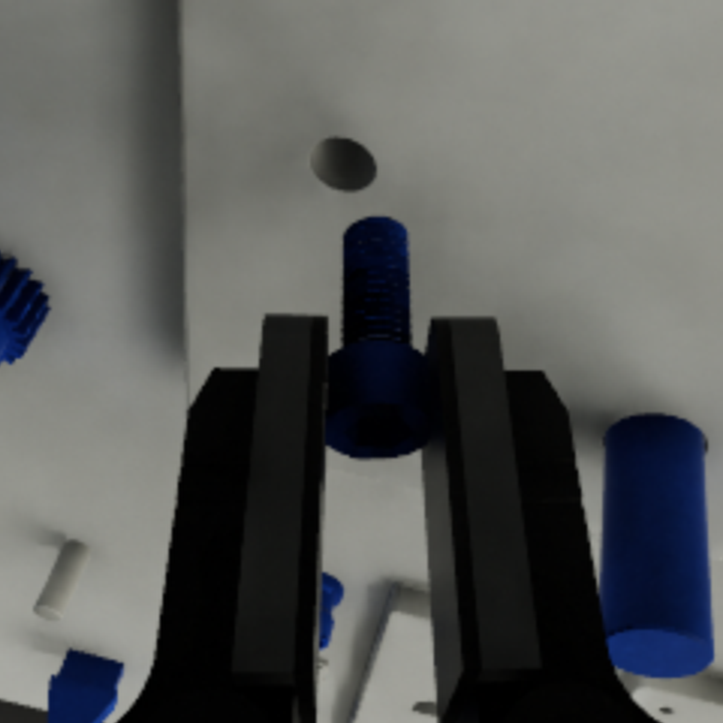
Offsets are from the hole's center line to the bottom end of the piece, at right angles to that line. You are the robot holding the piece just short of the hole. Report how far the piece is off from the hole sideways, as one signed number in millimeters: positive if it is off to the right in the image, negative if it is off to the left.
+6.9 mm
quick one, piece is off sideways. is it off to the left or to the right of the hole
to the right
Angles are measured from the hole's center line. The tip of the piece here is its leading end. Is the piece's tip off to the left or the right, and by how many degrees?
The left, 13°
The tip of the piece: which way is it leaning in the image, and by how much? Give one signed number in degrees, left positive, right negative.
13°
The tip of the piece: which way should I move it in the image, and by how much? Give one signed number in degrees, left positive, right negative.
-13°
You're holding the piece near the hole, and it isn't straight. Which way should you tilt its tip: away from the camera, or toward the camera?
away
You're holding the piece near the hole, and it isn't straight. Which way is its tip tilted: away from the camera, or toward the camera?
toward
